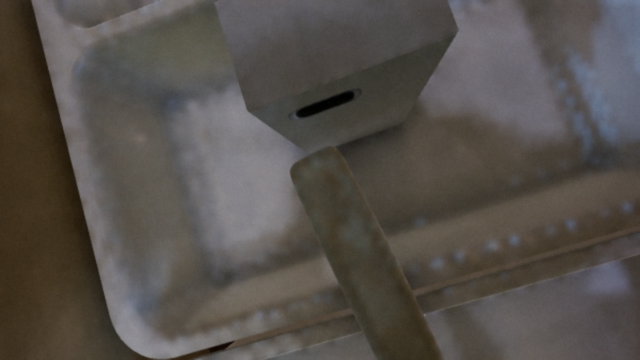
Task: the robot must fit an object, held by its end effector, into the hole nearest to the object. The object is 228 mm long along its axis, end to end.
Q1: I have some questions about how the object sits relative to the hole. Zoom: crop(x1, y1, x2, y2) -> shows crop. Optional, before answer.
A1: crop(110, 20, 440, 350)
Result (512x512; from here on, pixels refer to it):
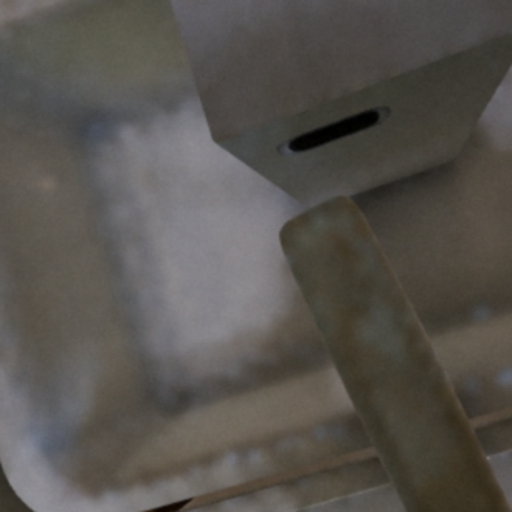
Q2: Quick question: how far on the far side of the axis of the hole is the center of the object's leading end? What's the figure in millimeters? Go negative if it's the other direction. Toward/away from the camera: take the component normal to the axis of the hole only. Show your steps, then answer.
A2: Leading end at [311, 209], hole at [333, 132]
Gap along the axis ≈ 12.8 mm
Pushed straight in, it lands at [288, 138]
Its miss has a component of 8.8 px closer to the camera
Scale that way ≈ 1.98 px/mm
Offset = 8.8 / 1.98 = 4.4 mm
Answer: -4.4
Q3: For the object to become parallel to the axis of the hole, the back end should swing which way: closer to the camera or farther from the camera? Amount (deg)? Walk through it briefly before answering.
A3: If it were straight, the object would be seen about 80° from end-on
It's seen about 71° from end-on
Its back end leans 80 - 71 = 9° closer to the camera, so its leading end points farther from the camera
Answer: Farther, 9°
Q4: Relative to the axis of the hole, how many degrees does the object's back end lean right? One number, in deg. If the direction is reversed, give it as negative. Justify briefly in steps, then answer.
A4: Leading end at [311, 209]
30 mm back along its center line: [393, 379]
If it were straight, that would be at [367, 384]
The difference has a component of 27.7 px right
At about 6.41 px/mm, that's 27.7 / 6.41 = 4.3 mm
Its back end leans asin(4.3 / 30) = 8° that way, so its leading end points left
Answer: 8
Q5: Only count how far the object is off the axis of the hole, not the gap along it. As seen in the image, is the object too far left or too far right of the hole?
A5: Too far left
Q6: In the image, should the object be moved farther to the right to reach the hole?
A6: Yes
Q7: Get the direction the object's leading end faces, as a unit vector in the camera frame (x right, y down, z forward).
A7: [-0.42, -0.88, 0.23]
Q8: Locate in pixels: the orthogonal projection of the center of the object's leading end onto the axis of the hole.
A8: [355, 199]
